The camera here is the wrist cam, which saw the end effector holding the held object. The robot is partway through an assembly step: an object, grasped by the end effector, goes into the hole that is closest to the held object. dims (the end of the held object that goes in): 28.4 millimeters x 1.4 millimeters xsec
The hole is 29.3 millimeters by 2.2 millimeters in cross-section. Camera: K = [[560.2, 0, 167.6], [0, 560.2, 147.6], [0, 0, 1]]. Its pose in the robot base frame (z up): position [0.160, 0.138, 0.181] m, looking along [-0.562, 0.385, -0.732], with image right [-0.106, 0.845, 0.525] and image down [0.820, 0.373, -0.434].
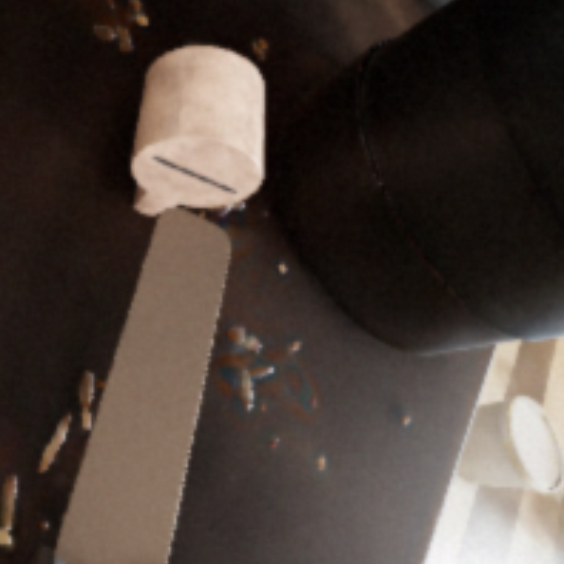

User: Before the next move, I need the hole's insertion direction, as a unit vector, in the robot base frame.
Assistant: [-1.00, 0.00, 0.00]
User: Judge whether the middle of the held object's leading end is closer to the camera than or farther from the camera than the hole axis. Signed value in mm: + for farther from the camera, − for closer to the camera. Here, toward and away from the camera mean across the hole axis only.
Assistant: 2.7
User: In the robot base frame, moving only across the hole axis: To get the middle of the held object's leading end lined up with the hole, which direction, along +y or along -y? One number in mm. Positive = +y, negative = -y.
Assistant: -3.5
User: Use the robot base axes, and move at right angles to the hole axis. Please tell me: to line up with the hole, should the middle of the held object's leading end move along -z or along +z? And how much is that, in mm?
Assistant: 1.0 mm +z
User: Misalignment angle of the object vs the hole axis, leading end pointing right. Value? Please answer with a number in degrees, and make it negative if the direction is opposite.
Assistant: 9
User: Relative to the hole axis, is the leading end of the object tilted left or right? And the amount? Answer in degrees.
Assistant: 9° right
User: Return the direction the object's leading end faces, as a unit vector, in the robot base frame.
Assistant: [-0.99, 0.13, 0.08]
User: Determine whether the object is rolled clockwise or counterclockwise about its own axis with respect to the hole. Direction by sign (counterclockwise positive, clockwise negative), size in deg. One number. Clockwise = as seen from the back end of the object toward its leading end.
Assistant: 5
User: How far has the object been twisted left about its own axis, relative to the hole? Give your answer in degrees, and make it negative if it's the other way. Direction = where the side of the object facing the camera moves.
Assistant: 5
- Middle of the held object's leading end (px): (199, 217)
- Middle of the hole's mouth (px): (195, 175)
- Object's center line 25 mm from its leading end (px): (181, 286)
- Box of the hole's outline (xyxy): [158, 158, 231, 191]
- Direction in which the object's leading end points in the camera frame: [0.25, -0.80, 0.54]
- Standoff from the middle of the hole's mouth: 14.7 mm
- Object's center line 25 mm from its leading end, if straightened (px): (193, 288)
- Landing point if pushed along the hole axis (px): (202, 180)
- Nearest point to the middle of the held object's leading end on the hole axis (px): (192, 212)
